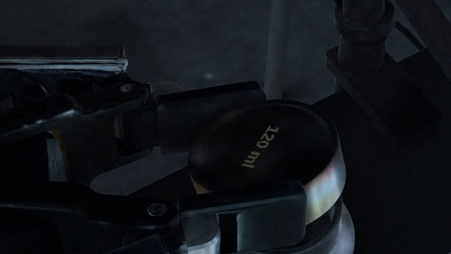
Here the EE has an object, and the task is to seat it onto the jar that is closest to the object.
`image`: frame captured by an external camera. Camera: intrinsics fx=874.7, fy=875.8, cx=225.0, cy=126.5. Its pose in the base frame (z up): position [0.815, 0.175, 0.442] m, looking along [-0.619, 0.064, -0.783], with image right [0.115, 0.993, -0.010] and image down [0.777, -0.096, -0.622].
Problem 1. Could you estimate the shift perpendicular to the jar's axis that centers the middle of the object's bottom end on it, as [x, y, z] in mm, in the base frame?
[-0.3, 0.8, 0.0]
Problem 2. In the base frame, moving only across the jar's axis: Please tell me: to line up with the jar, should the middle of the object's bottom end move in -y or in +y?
+y
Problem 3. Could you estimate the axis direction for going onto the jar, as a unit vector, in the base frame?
[0.00, 0.00, -1.00]
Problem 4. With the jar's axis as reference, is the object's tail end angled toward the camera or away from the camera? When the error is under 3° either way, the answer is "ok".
Away
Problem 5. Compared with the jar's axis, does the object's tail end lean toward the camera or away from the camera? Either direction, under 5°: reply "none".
Away
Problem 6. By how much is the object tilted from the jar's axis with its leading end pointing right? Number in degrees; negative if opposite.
+15
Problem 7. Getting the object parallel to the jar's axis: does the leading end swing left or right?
Left
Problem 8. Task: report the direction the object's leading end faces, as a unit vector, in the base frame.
[0.22, 0.21, -0.95]
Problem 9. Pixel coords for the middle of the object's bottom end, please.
[271, 182]
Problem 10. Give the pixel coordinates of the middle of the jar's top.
[273, 196]
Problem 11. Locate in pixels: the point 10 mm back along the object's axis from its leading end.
[265, 160]
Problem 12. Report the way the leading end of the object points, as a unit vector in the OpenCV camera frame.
[0.25, 0.74, 0.63]
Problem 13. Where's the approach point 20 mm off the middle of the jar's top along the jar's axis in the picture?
[275, 161]
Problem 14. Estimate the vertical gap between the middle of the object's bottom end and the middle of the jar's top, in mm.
9 mm
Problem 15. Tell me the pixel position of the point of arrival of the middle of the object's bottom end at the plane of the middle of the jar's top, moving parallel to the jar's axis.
[271, 197]
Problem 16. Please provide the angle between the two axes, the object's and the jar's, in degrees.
18°
